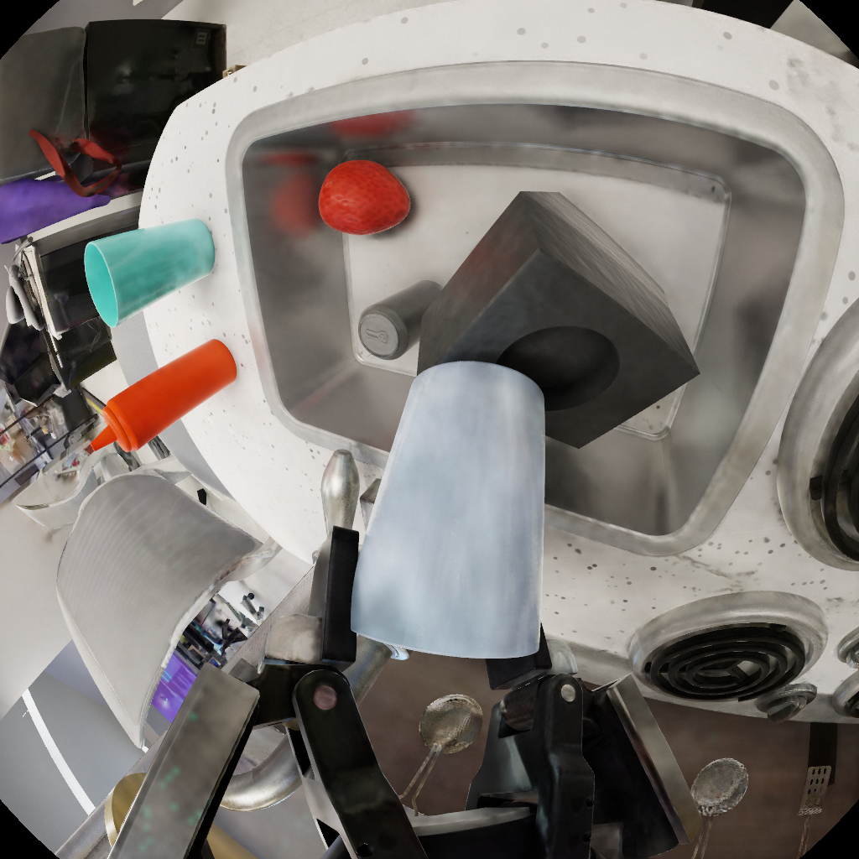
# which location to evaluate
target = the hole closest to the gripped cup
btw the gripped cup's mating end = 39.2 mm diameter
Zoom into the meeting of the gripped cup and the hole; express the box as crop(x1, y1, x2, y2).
crop(220, 240, 700, 720)
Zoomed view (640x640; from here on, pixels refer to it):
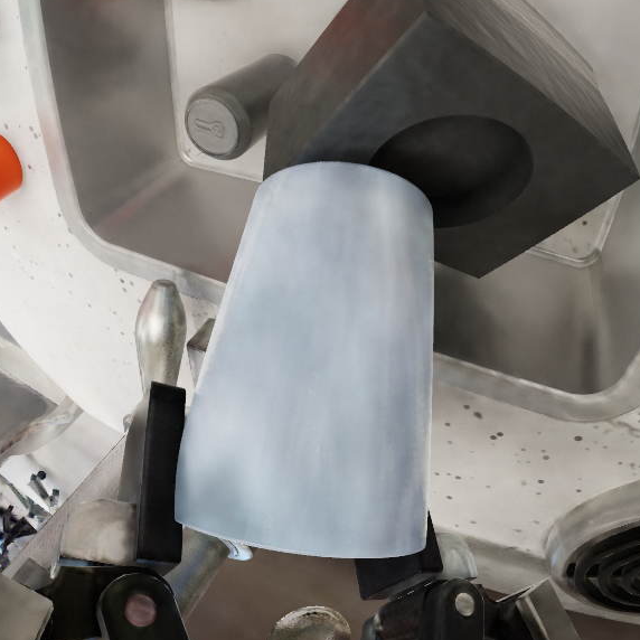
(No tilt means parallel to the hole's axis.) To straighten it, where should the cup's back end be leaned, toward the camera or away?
It should be leaned toward the camera.
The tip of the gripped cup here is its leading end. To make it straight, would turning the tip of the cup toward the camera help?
No
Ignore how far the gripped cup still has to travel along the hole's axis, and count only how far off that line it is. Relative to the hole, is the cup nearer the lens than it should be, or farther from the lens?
Nearer
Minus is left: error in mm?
-24.6 mm
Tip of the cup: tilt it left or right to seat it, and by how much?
Left by 8°
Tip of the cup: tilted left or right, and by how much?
Right by 8°
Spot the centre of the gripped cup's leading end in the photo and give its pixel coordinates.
(343, 207)
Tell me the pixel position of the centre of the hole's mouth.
(450, 178)
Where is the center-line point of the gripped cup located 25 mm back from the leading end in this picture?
(330, 322)
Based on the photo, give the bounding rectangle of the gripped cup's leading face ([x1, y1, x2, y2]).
[255, 158, 433, 244]
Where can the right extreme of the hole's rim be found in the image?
(533, 170)
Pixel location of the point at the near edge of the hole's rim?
(449, 115)
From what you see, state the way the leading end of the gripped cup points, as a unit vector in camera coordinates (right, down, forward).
[0.15, -0.92, 0.37]
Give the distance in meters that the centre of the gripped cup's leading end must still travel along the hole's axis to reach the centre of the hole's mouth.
0.0131 m
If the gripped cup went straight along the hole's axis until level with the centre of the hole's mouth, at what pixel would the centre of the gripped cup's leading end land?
(342, 161)
